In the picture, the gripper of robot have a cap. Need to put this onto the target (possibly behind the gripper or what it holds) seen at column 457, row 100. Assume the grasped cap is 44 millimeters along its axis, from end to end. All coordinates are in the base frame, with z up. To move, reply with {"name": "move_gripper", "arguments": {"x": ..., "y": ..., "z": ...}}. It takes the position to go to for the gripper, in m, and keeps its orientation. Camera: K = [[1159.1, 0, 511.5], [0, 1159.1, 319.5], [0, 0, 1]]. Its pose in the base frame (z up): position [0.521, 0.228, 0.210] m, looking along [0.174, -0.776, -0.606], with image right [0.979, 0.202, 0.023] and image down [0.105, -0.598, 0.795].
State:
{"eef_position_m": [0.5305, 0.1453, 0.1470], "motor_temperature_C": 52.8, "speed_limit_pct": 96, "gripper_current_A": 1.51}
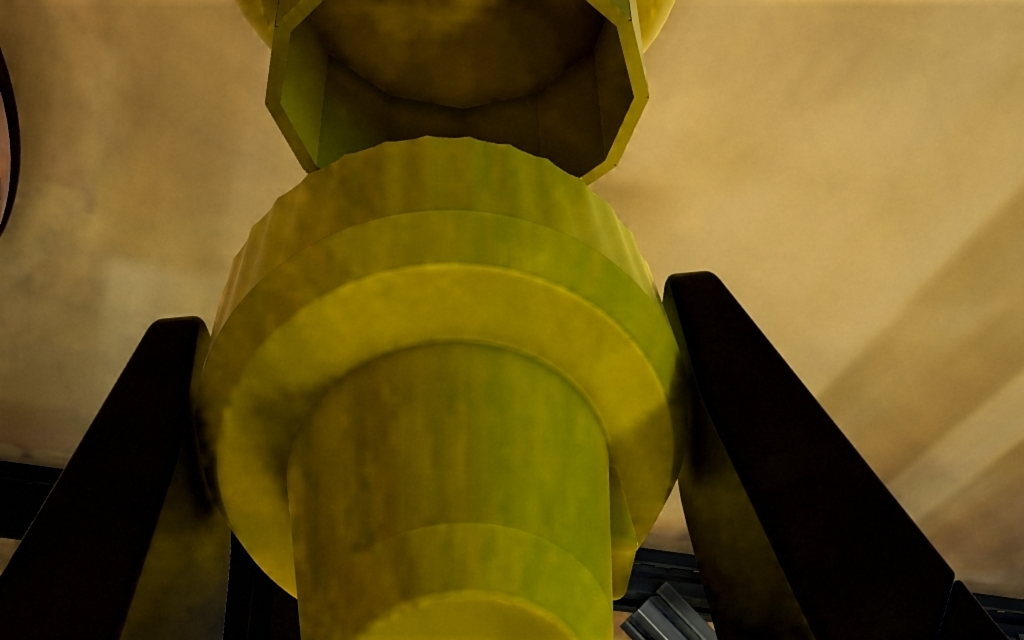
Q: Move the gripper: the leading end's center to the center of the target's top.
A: {"name": "move_gripper", "arguments": {"x": 0.5293, "y": 0.1607, "z": 0.1305}}
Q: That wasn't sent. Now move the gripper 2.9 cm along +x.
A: {"name": "move_gripper", "arguments": {"x": 0.5595, "y": 0.1453, "z": 0.1470}}
